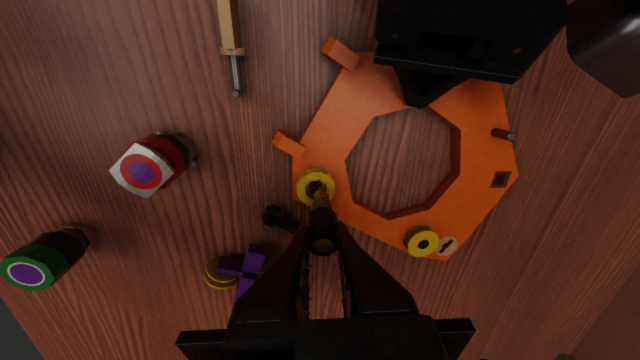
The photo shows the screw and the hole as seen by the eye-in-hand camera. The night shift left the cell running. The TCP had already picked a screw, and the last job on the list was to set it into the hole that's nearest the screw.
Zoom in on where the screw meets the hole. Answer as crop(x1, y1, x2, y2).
crop(280, 140, 380, 240)
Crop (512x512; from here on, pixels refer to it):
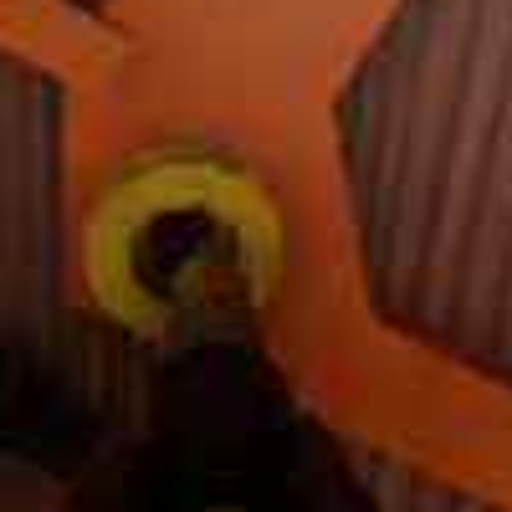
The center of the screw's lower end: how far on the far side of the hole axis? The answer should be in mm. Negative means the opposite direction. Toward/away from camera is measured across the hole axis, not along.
-2.1
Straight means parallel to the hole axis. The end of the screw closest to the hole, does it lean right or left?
It leans right.
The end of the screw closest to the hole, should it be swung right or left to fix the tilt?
It should be swung left.
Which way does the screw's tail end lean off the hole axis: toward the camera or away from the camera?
away
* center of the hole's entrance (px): (185, 256)
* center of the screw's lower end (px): (211, 275)
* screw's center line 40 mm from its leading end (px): (217, 461)
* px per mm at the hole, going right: 5.9
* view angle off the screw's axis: 39°
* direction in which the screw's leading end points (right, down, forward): [-0.02, -0.58, 0.82]
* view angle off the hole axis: 27°
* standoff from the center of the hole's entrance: 12.7 mm
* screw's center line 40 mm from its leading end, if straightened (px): (244, 415)
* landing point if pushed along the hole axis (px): (203, 240)
